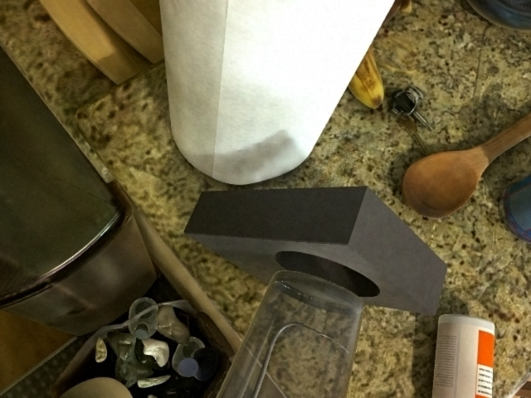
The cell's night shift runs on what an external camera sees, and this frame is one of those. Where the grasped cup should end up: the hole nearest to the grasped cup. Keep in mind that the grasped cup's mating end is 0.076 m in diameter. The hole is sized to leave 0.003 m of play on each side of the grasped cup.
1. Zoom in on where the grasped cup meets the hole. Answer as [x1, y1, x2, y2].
[250, 198, 450, 398]
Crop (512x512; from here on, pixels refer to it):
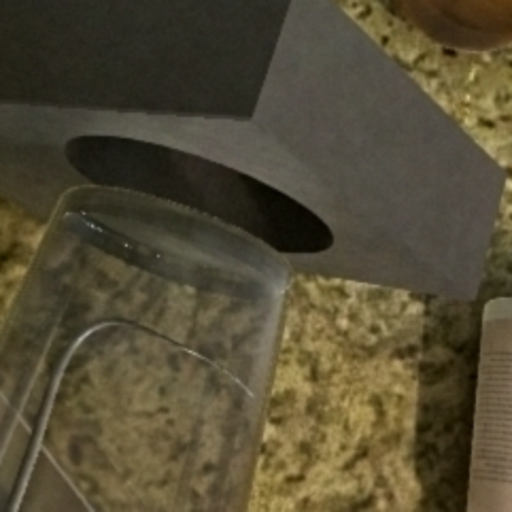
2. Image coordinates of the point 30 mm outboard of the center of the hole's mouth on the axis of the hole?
(162, 294)
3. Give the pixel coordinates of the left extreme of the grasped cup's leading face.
(65, 191)
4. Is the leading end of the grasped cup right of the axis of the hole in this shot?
No
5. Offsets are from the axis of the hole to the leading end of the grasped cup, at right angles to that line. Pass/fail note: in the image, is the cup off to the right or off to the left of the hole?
Off to the left
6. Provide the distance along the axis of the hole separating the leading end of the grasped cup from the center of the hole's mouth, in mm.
10.3 mm
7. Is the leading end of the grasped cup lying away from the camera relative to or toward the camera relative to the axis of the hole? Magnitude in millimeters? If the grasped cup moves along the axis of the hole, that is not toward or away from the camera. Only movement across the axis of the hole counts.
Hard to tell from this view: probably between 3.0 mm toward and 8.0 mm away. A closer look or another angle would help.
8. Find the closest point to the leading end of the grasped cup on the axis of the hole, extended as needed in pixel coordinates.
(184, 229)
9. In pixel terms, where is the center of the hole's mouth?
(195, 196)
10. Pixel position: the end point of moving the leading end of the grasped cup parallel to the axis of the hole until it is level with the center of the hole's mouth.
(188, 199)
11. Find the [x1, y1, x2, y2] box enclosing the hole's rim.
[63, 135, 333, 253]
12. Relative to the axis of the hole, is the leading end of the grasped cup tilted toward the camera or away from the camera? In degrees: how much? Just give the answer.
Toward, 0.4 degrees
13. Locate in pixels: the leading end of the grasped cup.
(177, 231)
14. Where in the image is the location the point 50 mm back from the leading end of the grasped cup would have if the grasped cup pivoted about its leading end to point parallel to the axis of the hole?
(120, 397)
